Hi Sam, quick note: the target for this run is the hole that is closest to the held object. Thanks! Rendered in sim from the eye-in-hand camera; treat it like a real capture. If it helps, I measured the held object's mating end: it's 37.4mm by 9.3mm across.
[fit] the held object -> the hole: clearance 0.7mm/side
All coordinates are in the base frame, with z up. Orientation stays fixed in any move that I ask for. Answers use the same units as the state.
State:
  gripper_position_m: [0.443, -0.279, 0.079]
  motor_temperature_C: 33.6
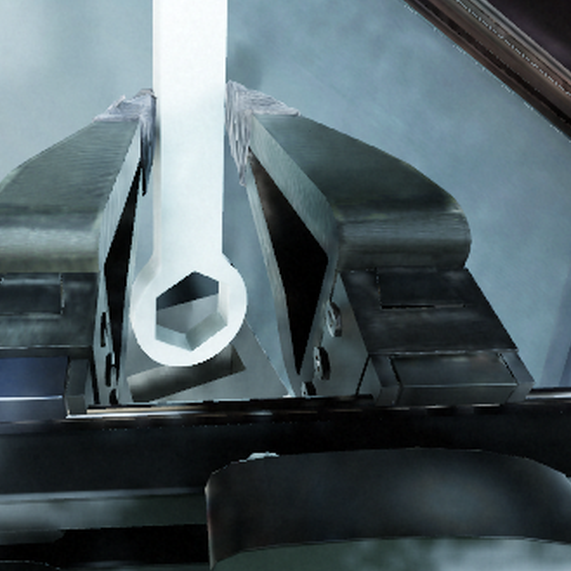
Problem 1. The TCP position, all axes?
[0.443, -0.279, 0.079]

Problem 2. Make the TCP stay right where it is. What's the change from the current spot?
[0.000, 0.000, 0.000]
